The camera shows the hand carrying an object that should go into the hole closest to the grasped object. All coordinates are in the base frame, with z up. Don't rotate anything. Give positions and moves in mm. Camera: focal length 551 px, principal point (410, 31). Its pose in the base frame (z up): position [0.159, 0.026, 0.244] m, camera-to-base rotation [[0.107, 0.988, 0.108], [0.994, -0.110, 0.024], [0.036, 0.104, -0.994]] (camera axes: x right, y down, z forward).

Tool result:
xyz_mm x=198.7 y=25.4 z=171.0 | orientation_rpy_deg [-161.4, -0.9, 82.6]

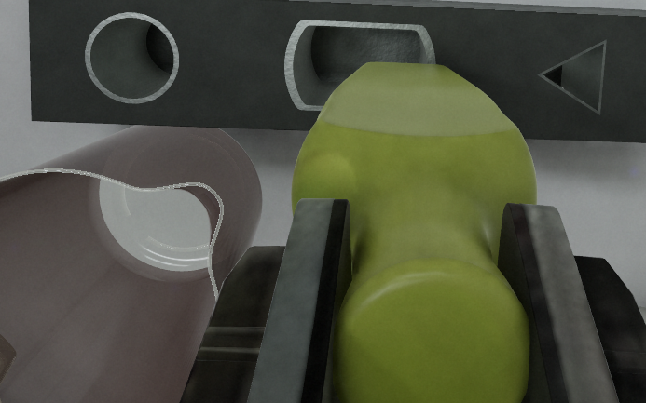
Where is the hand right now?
x=198.7 y=25.4 z=171.0
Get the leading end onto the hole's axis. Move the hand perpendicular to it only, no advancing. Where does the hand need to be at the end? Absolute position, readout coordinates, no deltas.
x=188.0 y=12.6 z=171.0
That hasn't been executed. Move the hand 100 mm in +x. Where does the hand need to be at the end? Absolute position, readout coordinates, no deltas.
x=298.7 y=25.4 z=171.0
